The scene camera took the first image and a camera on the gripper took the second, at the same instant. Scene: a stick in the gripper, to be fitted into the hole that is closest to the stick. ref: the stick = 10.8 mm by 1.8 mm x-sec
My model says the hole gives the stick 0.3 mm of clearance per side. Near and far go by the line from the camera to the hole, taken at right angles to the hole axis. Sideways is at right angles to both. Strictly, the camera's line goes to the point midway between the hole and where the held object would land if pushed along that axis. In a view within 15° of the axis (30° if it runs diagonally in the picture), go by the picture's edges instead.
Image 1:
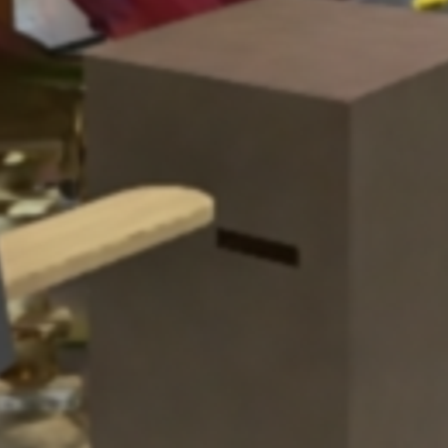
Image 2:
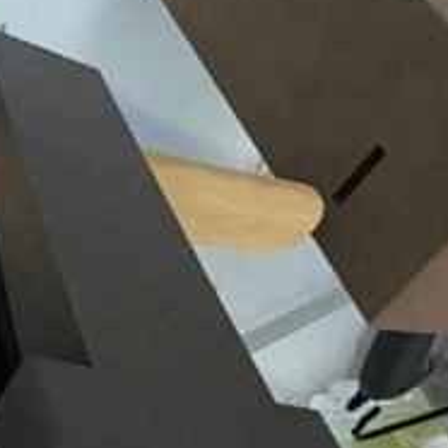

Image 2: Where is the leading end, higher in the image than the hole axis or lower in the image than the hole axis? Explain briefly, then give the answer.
Leading end at (312,224), hole at (358,175)
Gap along the axis ≈ 15.8 mm
Pushed straight in, it lands at (382,239)
Its miss has a component of 55.8 px toward the bottom of the picture
Scale that way ≈ 6.75 px/mm
Offset = 55.8 / 6.75 = 8.3 mm
Answer: Lower
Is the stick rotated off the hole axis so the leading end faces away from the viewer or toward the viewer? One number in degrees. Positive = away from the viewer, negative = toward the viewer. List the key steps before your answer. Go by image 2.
If it were straight, the stick would be seen about 42° from end-on
It's seen about 40° from end-on
Its rear end leans 42 - 40 = 2° toward the viewer, so its leading end points away from the viewer
Answer: 2
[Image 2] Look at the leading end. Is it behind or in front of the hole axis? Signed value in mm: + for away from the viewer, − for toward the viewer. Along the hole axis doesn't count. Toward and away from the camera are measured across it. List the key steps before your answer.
Image 2: leading end at (312,224), hole at (358,175)
Image 1: leading end at (192,196), hole at (256,247)
Let g be the gap along the axis, d the offset away from image 2's camera, and s the offset downward in image 2
s ≈ 8.3 mm
In image 2 it looks 4.1 mm out along the axis: 0.64 g + 0.77 d - 0.04 s = 4.1
In image 1 it looks -7.6 mm across the axis (down is positive): 1.0 d - 0.04 s = -7.6
Solving: g = 15.7 mm, d = -7.3 mm
Answer: -7.3
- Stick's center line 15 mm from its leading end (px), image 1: (102,229)
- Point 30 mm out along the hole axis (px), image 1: (88,328)
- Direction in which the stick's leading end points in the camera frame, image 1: [0.63, -0.09, 0.77]
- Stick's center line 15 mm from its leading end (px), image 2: (233,211)
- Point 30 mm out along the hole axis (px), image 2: (214,134)
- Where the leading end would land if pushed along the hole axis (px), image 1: (276,160)
